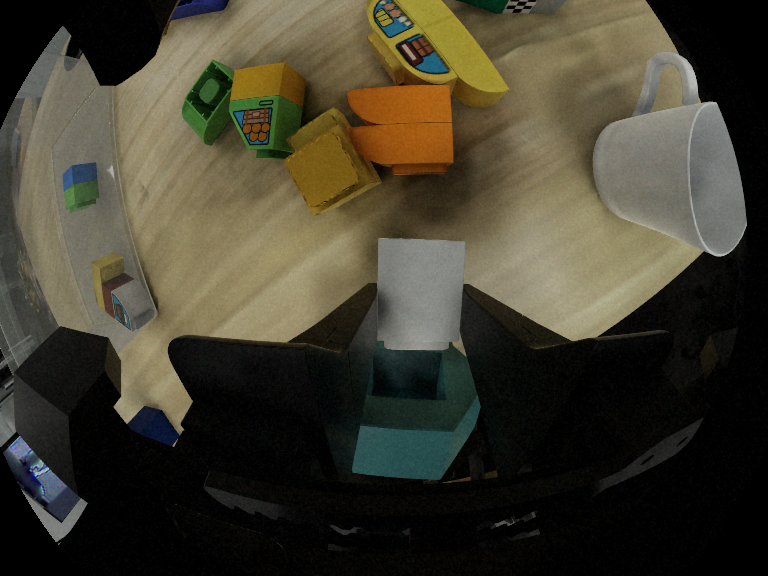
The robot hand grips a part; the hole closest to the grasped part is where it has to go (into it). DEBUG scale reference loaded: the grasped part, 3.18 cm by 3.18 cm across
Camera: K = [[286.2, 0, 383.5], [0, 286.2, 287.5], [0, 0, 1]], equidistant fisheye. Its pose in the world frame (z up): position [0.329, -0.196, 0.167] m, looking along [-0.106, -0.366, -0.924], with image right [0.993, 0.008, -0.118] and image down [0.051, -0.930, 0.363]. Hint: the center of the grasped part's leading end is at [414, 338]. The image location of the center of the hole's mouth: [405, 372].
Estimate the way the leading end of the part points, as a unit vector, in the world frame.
[0.01, -0.98, 0.20]
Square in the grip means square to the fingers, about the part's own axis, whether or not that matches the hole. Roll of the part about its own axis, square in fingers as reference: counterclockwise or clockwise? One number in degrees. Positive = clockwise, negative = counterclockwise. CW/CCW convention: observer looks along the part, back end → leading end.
1
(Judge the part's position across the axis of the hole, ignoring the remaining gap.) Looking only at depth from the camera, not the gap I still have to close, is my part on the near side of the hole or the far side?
It's on the far side.
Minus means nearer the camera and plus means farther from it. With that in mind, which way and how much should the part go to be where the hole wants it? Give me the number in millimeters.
-3.8 mm
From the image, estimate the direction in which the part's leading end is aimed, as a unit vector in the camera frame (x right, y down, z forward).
[-0.02, 0.98, 0.18]
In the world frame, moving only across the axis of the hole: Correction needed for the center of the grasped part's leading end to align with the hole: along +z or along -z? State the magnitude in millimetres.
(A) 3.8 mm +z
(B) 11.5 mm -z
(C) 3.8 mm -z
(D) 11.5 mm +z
A
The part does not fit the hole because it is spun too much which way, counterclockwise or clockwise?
counterclockwise
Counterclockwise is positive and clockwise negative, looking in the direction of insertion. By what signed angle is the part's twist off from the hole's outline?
+5°
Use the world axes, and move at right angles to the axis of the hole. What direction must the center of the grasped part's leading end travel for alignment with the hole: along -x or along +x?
-x
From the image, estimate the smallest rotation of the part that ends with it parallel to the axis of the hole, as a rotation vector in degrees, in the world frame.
[11, 0, -1]
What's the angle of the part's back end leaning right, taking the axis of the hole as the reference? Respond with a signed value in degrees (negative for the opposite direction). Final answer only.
-1
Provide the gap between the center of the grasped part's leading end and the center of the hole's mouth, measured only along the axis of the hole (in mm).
15.9 mm
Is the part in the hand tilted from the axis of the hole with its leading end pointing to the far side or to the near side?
Near side
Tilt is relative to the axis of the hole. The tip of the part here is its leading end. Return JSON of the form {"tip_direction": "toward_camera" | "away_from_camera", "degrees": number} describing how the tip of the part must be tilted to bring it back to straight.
{"tip_direction": "away_from_camera", "degrees": 11}
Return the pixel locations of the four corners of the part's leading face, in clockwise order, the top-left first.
[385, 328], [439, 329], [449, 350], [383, 349]
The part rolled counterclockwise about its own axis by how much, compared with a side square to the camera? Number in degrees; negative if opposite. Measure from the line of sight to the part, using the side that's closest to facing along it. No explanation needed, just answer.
5
